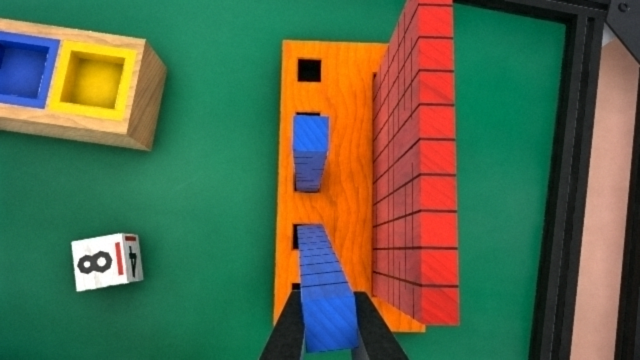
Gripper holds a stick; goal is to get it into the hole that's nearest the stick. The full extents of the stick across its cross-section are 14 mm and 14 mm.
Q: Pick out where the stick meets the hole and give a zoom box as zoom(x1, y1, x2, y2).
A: zoom(260, 190, 360, 290)
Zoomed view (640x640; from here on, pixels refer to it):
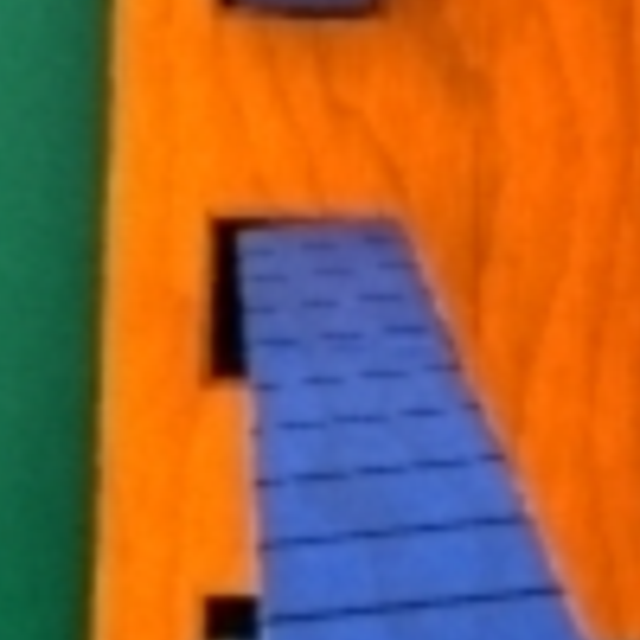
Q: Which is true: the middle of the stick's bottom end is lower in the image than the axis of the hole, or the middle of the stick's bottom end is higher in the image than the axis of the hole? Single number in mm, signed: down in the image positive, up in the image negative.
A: 1
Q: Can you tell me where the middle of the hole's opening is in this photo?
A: (291, 298)
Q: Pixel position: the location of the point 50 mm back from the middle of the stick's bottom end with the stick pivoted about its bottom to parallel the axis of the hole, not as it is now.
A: (338, 281)
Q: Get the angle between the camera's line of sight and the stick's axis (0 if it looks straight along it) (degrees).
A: 10 deg
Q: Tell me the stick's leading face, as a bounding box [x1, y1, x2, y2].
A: [238, 214, 414, 390]
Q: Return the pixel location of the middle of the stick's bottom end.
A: (326, 302)
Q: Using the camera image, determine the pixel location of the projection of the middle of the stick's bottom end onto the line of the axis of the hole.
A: (293, 287)
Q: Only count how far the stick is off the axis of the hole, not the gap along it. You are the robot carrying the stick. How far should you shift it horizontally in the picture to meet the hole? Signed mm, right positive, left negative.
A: -3 mm
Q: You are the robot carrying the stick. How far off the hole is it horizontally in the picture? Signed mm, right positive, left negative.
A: +3 mm
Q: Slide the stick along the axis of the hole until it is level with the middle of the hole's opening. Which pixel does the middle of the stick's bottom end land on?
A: (321, 311)
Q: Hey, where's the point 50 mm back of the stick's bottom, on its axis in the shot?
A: (352, 419)
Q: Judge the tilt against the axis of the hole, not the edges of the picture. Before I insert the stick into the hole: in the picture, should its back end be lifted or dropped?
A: Lifted
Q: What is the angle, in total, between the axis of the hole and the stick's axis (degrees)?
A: 11 deg
